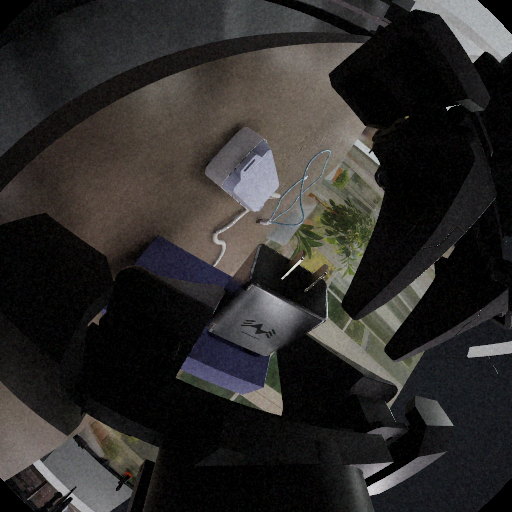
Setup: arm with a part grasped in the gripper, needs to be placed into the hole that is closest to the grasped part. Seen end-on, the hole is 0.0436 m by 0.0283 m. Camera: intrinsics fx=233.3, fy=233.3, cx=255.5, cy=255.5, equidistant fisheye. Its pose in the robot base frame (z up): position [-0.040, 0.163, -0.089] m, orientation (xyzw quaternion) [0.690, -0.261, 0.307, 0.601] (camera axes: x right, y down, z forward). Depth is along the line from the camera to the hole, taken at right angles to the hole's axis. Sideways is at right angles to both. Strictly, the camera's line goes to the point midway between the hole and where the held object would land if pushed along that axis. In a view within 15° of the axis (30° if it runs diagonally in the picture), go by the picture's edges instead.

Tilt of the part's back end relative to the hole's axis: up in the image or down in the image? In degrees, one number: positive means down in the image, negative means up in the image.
0.8
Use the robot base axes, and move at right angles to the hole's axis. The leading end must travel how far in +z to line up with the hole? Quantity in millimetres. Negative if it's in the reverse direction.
2
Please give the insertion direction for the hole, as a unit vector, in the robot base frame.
[-0.70, -0.71, 0.00]
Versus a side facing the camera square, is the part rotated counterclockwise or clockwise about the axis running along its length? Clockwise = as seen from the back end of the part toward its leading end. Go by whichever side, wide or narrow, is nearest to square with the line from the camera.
counterclockwise
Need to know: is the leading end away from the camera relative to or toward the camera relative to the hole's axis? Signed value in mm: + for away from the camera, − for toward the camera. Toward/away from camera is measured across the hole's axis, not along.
-14
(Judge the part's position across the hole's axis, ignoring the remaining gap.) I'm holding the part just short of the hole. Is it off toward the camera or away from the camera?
It's off toward the camera.
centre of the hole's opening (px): (237, 331)
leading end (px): (242, 326)
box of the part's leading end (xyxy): [203, 293, 274, 358]
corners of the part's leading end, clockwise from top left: (218, 293), (274, 322), (268, 358), (203, 329)
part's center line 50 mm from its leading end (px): (291, 283)
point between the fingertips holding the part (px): (254, 309)
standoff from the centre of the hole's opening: 28 mm
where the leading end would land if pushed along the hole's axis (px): (225, 341)
